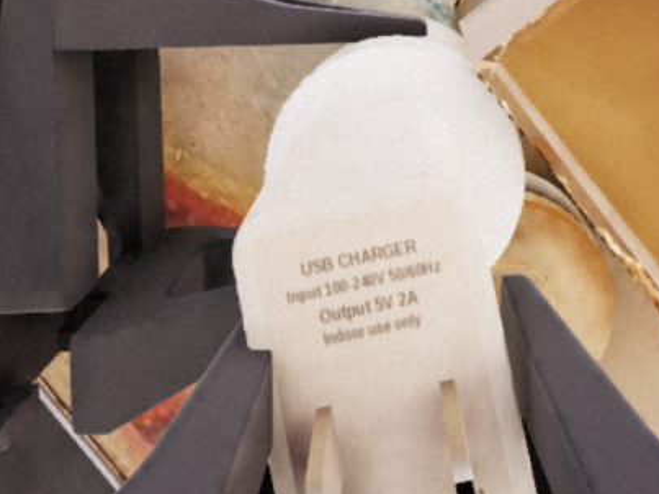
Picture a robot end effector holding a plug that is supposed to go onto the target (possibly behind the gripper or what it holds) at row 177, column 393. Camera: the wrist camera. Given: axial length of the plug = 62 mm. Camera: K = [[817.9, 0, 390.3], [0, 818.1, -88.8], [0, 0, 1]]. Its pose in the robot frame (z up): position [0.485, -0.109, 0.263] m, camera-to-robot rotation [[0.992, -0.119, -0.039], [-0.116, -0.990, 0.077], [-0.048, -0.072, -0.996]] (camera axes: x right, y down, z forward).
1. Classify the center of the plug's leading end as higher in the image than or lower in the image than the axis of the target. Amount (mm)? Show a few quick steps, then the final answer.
Leading end at (383, 234), target at (393, 177)
Gap along the axis ≈ 27.3 mm
Pushed straight on, it lands at (391, 189)
Its miss has a component of 12.2 px toward the bottom of the picture
Scale that way ≈ 5.29 px/mm
Offset = 12.2 / 5.29 = 2.3 mm
=> Lower, 2.3 mm
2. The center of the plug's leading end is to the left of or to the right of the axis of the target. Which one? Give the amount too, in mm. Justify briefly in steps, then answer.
Leading end at (383, 234), target at (393, 177)
Gap along the axis ≈ 27.3 mm
Pushed straight on, it lands at (391, 189)
Its miss has a component of 1.4 px to the left
Scale that way ≈ 5.18 px/mm
Offset = 1.4 / 5.18 = 0.3 mm
=> Left, 0.3 mm
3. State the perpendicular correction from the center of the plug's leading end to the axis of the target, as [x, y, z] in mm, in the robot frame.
[0.5, 2.3, 0.0]
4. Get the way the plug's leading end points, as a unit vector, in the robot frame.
[-0.06, 0.00, -1.00]
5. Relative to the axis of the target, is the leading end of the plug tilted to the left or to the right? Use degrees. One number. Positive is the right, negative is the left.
-3
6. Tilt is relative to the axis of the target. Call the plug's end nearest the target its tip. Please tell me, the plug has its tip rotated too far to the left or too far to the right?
Too far to the left.
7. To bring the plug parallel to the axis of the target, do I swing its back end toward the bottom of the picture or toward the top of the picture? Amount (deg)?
0°
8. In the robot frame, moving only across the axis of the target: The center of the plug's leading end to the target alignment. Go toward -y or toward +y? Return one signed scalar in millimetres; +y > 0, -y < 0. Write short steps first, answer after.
Move to the right ≈ 0.3 mm, along [0.99, -0.12, 0.00]
Move toward the bottom of the picture ≈ -2.3 mm, along [-0.12, -0.99, 0.00]
y: 0.3 × -0.12 + -2.3 × -0.99 = 2.2 mm
=> +2.2
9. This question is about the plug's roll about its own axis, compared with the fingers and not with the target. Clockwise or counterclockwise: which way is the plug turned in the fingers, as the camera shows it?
counterclockwise
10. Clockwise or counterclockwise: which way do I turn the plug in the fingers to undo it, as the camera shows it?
clockwise
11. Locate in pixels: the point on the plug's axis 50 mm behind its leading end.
(383, 395)
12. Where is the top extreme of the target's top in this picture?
(393, 45)
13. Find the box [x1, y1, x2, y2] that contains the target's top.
[266, 47, 522, 310]
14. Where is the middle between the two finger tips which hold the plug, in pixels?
(397, 317)
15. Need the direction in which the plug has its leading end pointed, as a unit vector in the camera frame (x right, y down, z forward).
[-0.01, 0.08, 1.00]
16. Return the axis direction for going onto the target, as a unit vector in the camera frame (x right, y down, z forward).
[0.05, 0.07, 1.00]
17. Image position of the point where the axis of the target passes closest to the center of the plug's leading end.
(385, 220)
